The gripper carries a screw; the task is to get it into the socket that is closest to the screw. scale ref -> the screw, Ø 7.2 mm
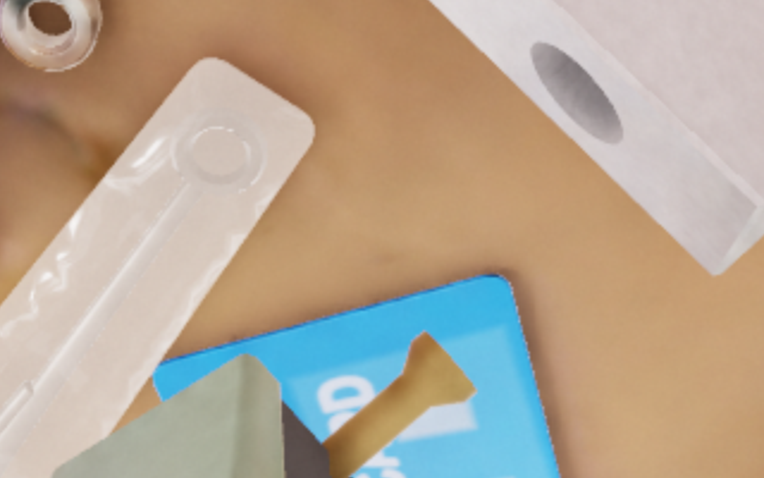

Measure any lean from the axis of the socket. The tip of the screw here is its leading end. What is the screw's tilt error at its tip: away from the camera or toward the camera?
The tip is off by 3° toward the camera.

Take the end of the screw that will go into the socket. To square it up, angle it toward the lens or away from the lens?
Away from the lens

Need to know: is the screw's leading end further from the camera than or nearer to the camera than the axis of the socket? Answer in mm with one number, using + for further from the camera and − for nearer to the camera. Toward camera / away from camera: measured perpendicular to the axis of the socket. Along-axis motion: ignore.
19.1

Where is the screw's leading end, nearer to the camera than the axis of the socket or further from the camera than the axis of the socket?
Further

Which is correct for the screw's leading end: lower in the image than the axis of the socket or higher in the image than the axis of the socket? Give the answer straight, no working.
Lower

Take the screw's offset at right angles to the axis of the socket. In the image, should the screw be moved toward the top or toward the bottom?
Top
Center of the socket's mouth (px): (576, 93)
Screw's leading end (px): (450, 361)
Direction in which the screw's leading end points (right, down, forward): [0.76, -0.65, -0.02]
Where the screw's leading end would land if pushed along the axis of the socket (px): (600, 226)
